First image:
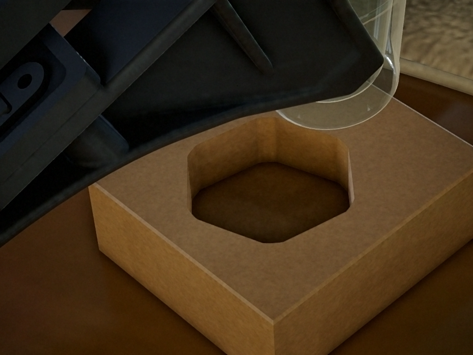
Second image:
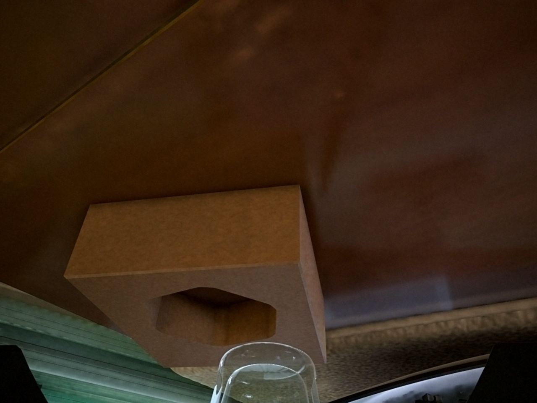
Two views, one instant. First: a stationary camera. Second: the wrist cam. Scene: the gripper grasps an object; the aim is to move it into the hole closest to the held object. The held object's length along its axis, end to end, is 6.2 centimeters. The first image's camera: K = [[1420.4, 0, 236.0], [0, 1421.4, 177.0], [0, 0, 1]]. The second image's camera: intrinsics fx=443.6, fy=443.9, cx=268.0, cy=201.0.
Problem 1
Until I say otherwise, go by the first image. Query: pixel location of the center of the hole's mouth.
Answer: (269, 177)
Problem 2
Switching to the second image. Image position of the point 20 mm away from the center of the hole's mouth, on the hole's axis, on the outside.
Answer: (205, 382)
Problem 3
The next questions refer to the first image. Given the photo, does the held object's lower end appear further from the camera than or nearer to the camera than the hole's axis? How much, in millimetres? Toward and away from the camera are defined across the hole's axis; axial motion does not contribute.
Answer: further, 33 mm
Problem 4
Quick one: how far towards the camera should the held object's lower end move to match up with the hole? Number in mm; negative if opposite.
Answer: 33
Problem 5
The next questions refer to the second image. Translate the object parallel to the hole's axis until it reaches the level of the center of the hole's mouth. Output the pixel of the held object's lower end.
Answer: (267, 356)
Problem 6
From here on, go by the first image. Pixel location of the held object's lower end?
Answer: (332, 84)
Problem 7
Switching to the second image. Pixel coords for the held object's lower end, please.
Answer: (267, 362)
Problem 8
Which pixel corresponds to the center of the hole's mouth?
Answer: (212, 320)
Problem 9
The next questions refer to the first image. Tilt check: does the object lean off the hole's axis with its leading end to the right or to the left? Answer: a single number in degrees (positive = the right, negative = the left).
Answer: 5
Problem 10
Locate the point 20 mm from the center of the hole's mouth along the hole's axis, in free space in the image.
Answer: (266, 118)
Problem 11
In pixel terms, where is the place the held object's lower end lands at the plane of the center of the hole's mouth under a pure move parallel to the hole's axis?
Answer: (332, 91)
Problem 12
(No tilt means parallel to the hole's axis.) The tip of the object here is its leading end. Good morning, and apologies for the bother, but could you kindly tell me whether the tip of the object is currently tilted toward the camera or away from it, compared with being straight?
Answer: Away
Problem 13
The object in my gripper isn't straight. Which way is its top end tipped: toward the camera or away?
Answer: Toward the camera.
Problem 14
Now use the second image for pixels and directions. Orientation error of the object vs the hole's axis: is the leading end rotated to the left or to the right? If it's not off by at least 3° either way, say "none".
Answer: none
